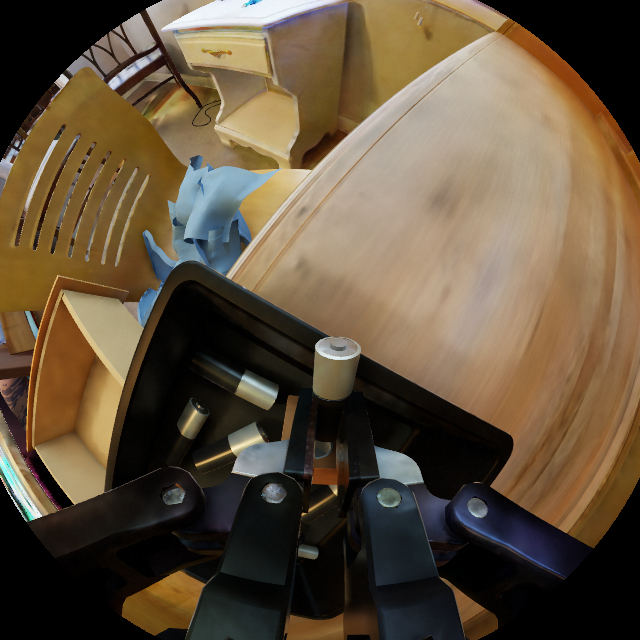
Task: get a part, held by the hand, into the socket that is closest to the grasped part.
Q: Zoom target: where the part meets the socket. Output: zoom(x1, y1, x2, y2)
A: zoom(250, 340, 380, 470)
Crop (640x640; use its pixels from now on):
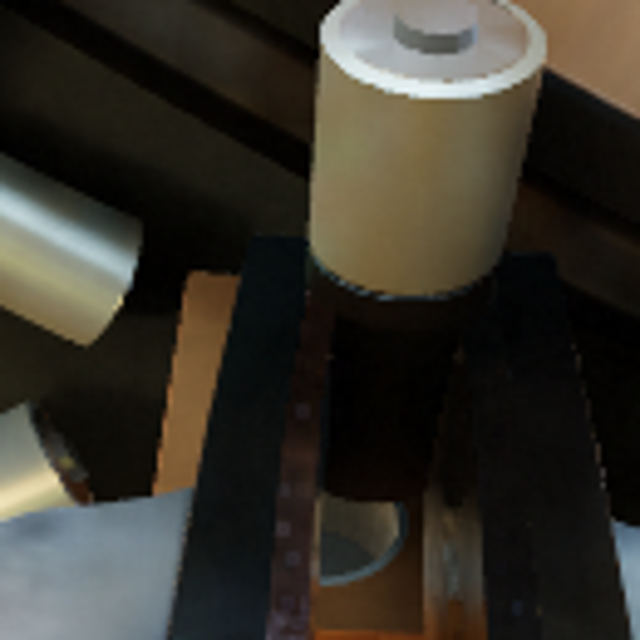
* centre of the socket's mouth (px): (310, 519)
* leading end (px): (373, 457)
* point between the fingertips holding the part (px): (385, 351)
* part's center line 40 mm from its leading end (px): (430, 70)
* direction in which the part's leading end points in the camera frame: [-0.06, 0.84, 0.55]
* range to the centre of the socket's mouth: 10.2 cm
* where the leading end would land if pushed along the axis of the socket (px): (364, 508)
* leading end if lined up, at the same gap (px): (316, 468)

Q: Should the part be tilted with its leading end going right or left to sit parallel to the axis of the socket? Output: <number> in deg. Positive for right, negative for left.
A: -1

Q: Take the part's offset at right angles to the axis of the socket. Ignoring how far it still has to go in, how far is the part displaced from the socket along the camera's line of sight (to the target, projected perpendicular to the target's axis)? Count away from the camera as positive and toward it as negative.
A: +2 mm

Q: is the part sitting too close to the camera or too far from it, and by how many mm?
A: too far from the camera, 2 mm

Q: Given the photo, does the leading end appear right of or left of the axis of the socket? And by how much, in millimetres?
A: right, 4 mm

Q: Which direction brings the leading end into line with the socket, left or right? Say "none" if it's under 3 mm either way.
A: left
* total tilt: 1°
